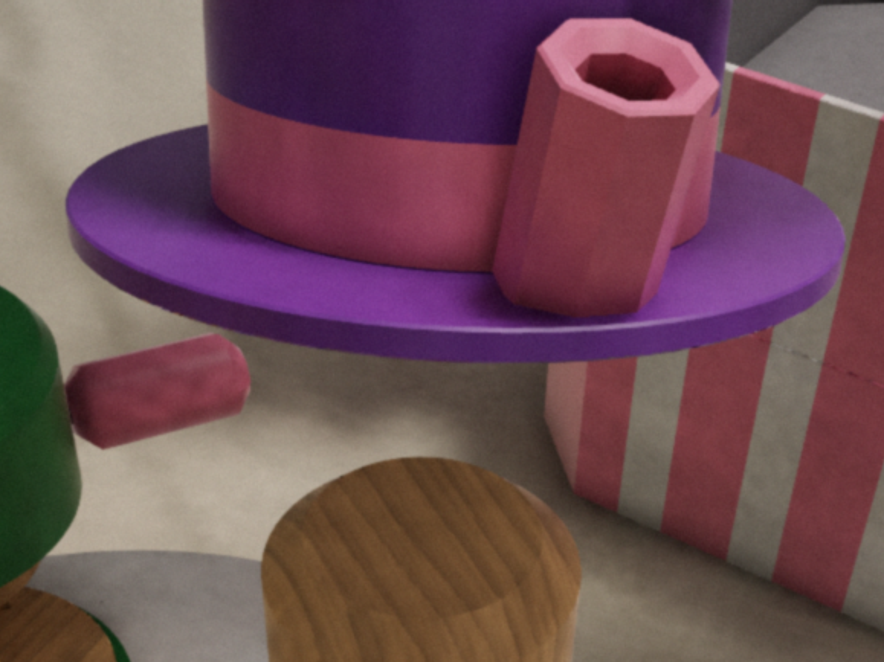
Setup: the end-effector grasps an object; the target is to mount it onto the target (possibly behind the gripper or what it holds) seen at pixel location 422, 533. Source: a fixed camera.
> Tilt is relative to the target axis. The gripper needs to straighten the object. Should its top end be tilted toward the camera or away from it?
toward
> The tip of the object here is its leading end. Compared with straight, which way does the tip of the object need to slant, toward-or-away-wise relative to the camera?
Away from the camera
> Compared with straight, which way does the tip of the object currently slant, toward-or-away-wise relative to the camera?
Toward the camera
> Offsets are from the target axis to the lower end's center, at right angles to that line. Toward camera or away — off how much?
3 mm away from the camera.
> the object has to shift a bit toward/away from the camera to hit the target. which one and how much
toward, 3 mm
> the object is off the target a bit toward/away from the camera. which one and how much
away, 3 mm
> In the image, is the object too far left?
No
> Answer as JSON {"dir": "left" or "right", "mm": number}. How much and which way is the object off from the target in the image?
{"dir": "right", "mm": 3}
